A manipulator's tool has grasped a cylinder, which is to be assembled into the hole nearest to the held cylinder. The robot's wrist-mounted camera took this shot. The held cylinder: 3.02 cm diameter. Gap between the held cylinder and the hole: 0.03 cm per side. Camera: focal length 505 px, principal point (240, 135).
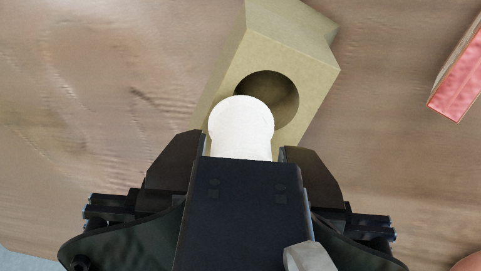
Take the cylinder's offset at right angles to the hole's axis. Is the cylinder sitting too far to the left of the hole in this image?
Yes

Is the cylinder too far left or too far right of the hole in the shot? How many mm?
Left, 11.9 mm

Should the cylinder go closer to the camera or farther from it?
Closer

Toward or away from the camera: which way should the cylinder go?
Toward the camera
